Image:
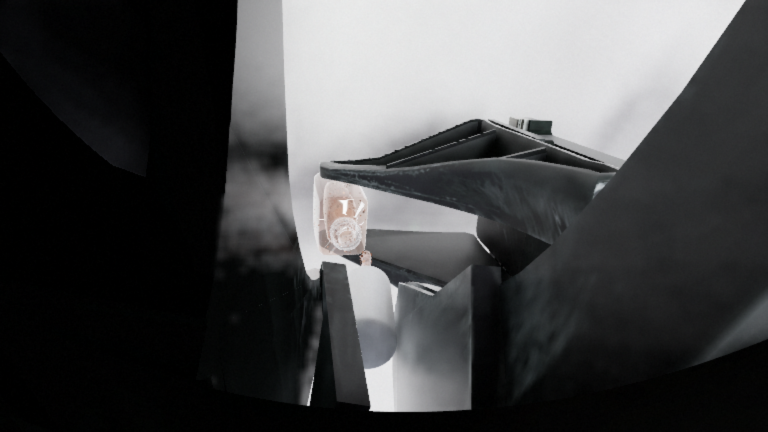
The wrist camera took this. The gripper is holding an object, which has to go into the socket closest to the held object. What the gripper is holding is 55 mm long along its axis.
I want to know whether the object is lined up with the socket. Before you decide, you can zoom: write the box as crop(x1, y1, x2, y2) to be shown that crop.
crop(310, 200, 410, 300)
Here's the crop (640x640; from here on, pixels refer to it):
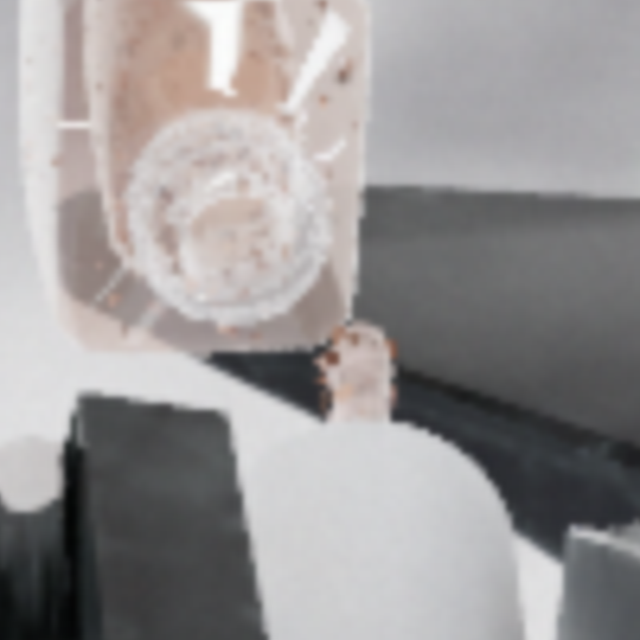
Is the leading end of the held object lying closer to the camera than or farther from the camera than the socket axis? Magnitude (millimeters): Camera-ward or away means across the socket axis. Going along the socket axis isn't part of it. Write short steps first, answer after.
Leading end at (357, 350), socket at (238, 246)
Gap along the axis ≈ 10.2 mm
Pushed straight in, it lands at (329, 277)
Its miss has a component of 59.4 px farther from the camera
Scale that way ≈ 15.24 px/mm
Offset = 59.4 / 15.24 = 3.9 mm
Final answer: 3.9 mm farther
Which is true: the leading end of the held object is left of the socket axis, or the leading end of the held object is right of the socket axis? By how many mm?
4.5 mm right
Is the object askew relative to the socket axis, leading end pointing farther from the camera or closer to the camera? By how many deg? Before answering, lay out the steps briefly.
Leading end at (357, 350)
30 mm back along its center line: (359, 616)
If it were straight, that would be at (463, 628)
The difference has a component of 42.3 px closer to the camera
At about 18.46 px/mm, that's 42.3 / 18.46 = 2.3 mm
Its rear end leans asin(2.3 / 30) = 4° that way, so its leading end points farther from the camera
Final answer: 4° farther
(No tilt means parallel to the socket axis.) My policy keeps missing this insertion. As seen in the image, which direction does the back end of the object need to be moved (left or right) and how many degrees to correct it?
Right, 8 degrees
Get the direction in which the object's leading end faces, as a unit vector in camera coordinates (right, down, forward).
[-0.04, -0.32, 0.95]
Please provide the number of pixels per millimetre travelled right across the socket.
17.0
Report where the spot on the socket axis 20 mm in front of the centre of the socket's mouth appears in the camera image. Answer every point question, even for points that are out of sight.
(285, 397)
